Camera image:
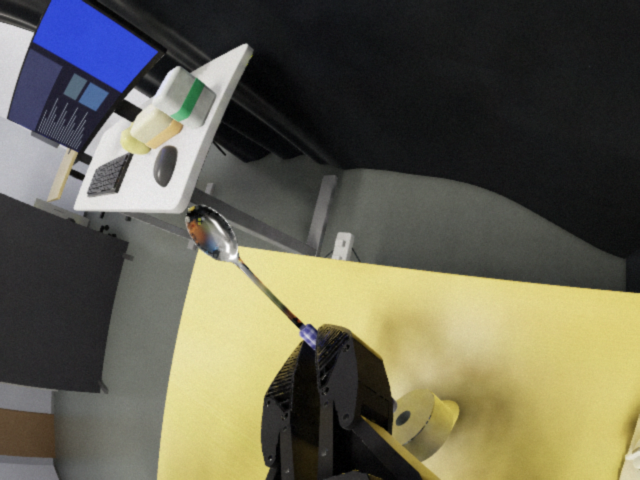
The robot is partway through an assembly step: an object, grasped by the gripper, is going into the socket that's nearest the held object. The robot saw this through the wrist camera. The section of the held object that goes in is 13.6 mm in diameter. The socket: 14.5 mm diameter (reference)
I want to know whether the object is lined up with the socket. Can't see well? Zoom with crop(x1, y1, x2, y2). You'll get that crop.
crop(350, 380, 450, 480)
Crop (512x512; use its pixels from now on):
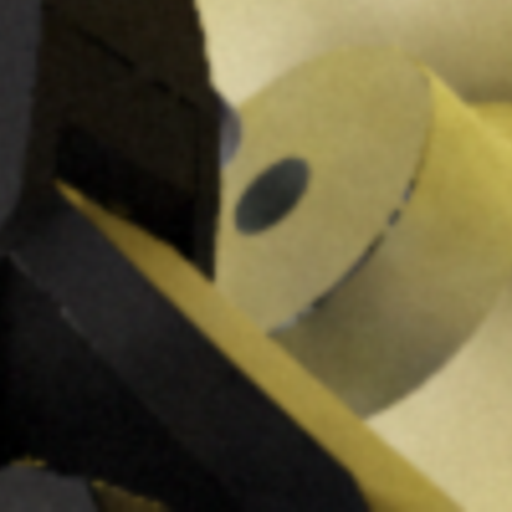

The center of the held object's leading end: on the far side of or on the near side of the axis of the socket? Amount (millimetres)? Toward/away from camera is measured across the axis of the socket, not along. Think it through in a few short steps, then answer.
Leading end at [222, 155], socket at [271, 195]
Gap along the axis ≈ 7.9 mm
Pushed straight in, it lands at [255, 183]
Its miss has a component of 19.9 px to the far side
Scale that way ≈ 3.32 px/mm
Offset = 19.9 / 3.32 = 6.0 mm
Answer: Far side, 6.0 mm

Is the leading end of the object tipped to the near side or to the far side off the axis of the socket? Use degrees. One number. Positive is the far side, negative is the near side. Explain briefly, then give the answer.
If it were straight, the object would be seen about 60° from end-on
It's seen about 52° from end-on
Its back end leans 60 - 52 = 8° to the near side, so its leading end points to the far side
Answer: 8
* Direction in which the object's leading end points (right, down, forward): [0.68, 0.73, 0.09]
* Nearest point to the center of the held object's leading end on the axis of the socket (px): [238, 167]
